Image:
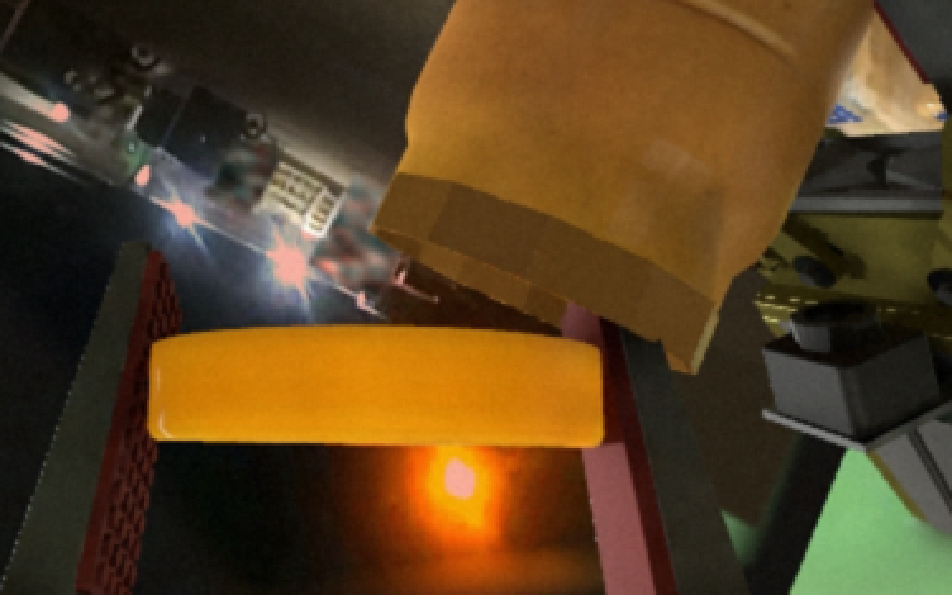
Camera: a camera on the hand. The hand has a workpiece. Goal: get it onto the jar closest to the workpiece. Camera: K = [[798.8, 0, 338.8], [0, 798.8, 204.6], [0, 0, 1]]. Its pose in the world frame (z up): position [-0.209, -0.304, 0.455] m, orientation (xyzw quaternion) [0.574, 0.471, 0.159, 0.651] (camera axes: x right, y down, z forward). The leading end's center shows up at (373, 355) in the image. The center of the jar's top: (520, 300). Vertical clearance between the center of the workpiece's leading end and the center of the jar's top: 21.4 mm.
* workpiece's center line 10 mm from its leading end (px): (372, 415)
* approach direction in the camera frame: [0.43, -0.90, 0.10]
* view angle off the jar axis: 85°
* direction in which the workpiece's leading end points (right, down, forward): [0.02, -0.96, 0.28]
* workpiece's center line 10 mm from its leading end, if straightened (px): (348, 408)
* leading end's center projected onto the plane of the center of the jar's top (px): (425, 244)
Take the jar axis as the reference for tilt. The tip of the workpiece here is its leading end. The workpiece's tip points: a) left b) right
a
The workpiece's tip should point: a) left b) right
b
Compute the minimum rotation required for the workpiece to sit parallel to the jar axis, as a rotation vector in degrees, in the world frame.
[26, -5, 0]
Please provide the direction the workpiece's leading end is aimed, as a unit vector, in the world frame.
[-0.09, -0.44, -0.90]
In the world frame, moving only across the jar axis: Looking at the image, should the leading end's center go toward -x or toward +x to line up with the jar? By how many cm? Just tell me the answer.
+x, 2.82 cm
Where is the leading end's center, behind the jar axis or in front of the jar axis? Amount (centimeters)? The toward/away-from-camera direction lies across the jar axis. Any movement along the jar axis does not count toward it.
Unclear from this view: probably between 2.60 cm in front and 0.70 cm in front. I'd look again from closer, or from another side.
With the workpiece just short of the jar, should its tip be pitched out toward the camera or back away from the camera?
Out toward the camera
